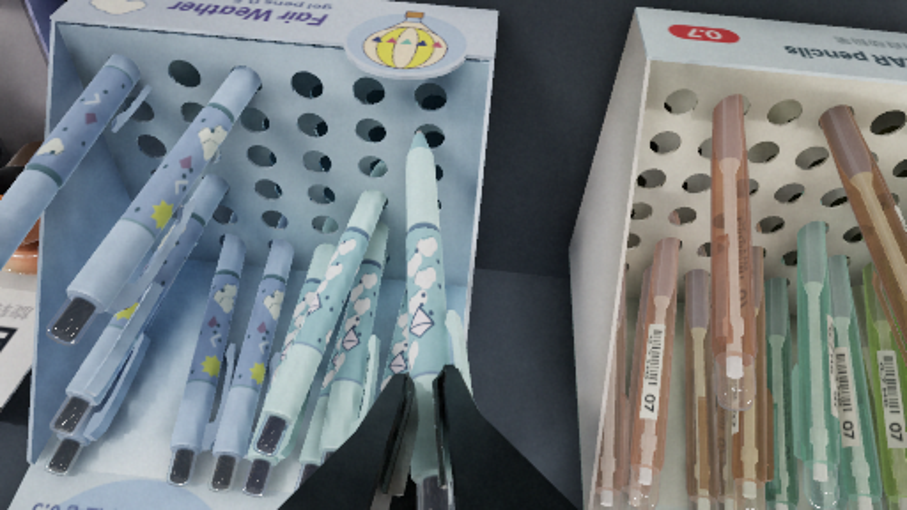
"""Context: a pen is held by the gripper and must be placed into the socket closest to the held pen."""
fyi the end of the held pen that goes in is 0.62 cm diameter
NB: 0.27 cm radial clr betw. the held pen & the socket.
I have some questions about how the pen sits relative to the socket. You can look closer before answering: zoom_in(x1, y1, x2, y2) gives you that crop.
zoom_in(330, 40, 510, 220)
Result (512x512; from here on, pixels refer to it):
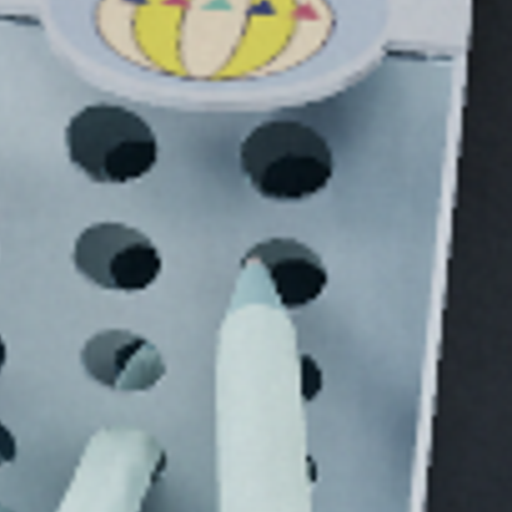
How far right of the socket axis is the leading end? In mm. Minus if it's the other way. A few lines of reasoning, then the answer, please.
Leading end at (253, 263), socket at (283, 275)
Gap along the axis ≈ 2.8 mm
Pushed straight in, it lands at (256, 251)
Its miss has a component of 31.1 px left
Scale that way ≈ 7.66 px/mm
Offset = 31.1 / 7.66 = 4.1 mm
Answer: -4.1
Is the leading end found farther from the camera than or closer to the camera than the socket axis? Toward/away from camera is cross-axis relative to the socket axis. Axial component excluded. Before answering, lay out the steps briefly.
Leading end at (253, 263), socket at (283, 275)
Gap along the axis ≈ 2.8 mm
Pushed straight in, it lands at (256, 251)
Its miss has a component of 19.4 px closer to the camera
Scale that way ≈ 6.35 px/mm
Offset = 19.4 / 6.35 = 3.1 mm
Answer: Closer
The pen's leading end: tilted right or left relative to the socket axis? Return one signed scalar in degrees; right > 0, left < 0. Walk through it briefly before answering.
Leading end at (253, 263)
30 mm back along its center line: (261, 425)
If it were straight, that would be at (227, 414)
The difference has a component of 35.6 px right
At about 8.49 px/mm, that's 35.6 / 8.49 = 4.2 mm
Its back end leans asin(4.2 / 30) = 8° that way, so its leading end points left
Answer: -8
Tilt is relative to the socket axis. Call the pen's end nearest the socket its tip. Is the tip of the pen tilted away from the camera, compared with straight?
No
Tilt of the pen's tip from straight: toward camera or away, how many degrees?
Toward, 2°
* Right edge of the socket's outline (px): (327, 283)
